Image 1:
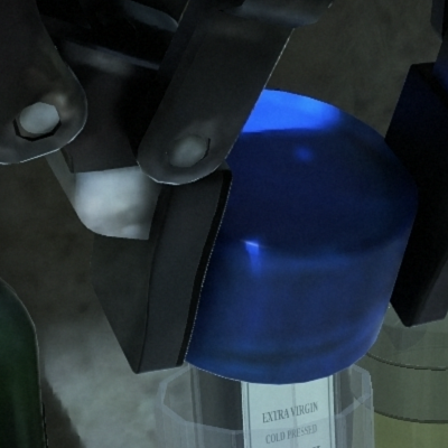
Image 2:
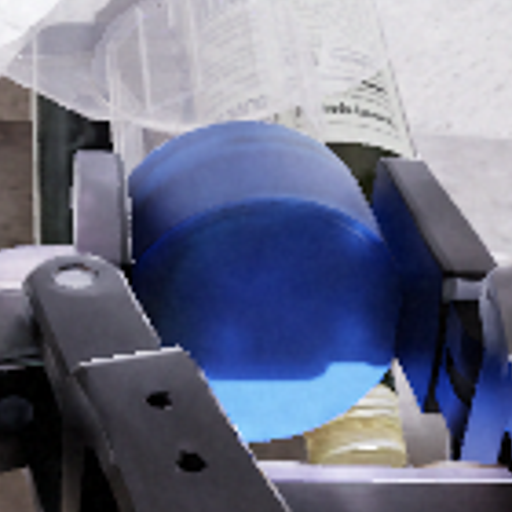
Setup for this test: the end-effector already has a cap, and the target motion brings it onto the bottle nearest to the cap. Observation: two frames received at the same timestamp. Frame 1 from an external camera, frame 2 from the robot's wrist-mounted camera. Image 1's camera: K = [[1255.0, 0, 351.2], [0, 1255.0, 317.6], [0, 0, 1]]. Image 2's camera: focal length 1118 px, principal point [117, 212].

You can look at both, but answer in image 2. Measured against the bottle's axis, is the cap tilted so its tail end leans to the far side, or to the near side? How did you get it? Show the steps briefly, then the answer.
If it were straight, the cap would be seen about 58° from end-on
It's seen about 32° from end-on
Its tail end leans 58 - 32 = 26° to the near side, so its leading end points to the far side
Answer: near side
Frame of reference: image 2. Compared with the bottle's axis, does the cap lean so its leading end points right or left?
left
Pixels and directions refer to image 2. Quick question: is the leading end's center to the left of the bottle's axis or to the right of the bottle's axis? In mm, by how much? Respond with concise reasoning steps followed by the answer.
Leading end at [234, 235], bottle at [220, 154]
Gap along the axis ≈ 16.1 mm
Pushed straight on, it lands at [222, 155]
Its miss has a component of 2.4 px right
Scale that way ≈ 5.95 px/mm
Offset = 2.4 / 5.95 = 0.4 mm
Answer: 0.4 mm right
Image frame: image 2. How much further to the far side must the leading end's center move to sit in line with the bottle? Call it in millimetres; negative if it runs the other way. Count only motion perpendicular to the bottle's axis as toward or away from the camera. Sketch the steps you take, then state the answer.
Image 2: leading end at [234, 235], bottle at [220, 154]
Image 1: leading end at [254, 295], bottle at [264, 388]
Let g be the gap along the axis, d the offset away from image 2's camera, and s the offset to the right in image 2
s ≈ 0.4 mm
In image 2 it looks 13.3 mm out along the axis: 0.8 g + 0.59 d = 13.3
In image 1 it looks -0.7 mm across the axis (right is positive): -0.6 d - 0.8 s = -0.7
Solving: g = 16.2 mm, d = 0.6 mm
Answer: -0.6
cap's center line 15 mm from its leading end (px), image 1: [271, 222]
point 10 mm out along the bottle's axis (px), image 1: [260, 331]
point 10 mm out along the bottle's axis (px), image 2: [227, 202]
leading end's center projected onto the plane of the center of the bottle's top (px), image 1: [260, 387]
